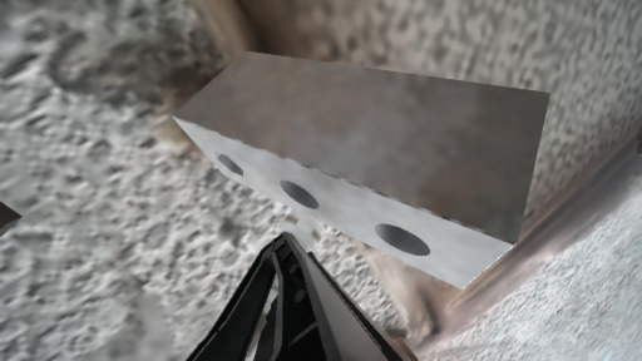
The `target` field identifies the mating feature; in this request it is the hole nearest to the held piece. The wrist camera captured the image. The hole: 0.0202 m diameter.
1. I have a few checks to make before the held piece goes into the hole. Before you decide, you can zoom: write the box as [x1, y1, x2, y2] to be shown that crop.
[240, 150, 370, 280]
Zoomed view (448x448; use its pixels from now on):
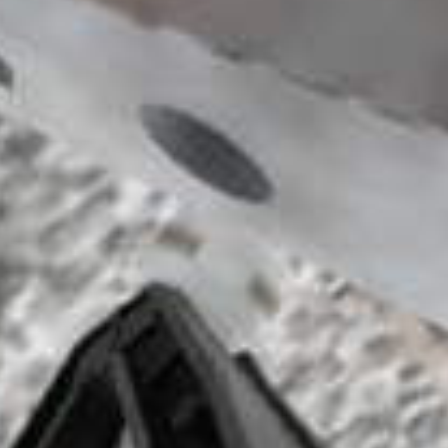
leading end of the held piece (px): x=238, y=236
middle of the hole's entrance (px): x=204, y=155
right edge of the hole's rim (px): x=271, y=200
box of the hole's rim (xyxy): [138, 103, 272, 203]
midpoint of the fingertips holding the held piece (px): x=170, y=357
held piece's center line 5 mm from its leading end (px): x=218, y=270
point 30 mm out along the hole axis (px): x=60, y=365
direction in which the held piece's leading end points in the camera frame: [0.50, -0.77, 0.39]
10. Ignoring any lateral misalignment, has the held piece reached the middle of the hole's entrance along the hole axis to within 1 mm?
no
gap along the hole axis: 6 mm
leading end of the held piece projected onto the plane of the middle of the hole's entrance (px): x=261, y=200
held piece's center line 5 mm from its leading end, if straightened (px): x=217, y=269
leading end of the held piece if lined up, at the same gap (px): x=180, y=191
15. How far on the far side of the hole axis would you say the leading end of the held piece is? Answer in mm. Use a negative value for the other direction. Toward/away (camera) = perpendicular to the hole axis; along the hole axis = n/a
2
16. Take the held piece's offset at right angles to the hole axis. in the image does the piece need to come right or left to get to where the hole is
left
